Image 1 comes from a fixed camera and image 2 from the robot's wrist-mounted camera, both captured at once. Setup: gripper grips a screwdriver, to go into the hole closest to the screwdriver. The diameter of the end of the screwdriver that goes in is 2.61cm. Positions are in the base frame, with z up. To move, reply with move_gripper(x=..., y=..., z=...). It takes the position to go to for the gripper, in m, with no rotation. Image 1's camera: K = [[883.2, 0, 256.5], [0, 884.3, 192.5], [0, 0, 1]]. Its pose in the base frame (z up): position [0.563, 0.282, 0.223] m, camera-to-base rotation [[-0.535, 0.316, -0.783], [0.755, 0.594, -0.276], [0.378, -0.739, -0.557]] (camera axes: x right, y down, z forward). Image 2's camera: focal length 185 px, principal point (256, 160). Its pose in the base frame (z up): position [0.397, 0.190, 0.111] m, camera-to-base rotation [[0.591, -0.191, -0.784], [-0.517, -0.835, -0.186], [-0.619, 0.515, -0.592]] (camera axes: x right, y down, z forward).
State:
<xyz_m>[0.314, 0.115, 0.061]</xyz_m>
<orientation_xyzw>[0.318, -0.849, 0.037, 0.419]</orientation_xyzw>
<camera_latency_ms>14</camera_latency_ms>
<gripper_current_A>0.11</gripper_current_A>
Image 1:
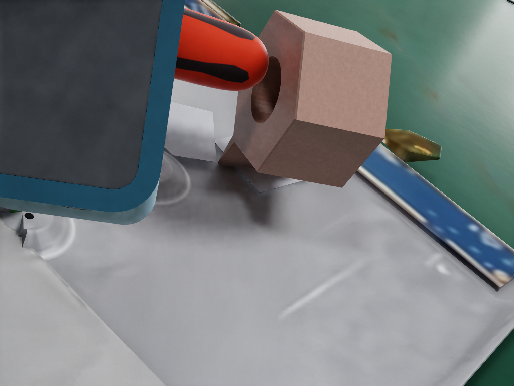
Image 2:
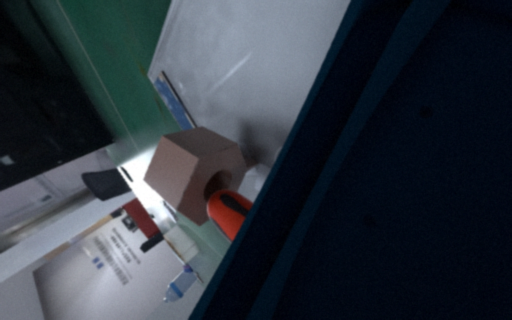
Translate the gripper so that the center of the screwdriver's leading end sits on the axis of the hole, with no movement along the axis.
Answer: move_gripper(x=0.316, y=0.117, z=0.053)
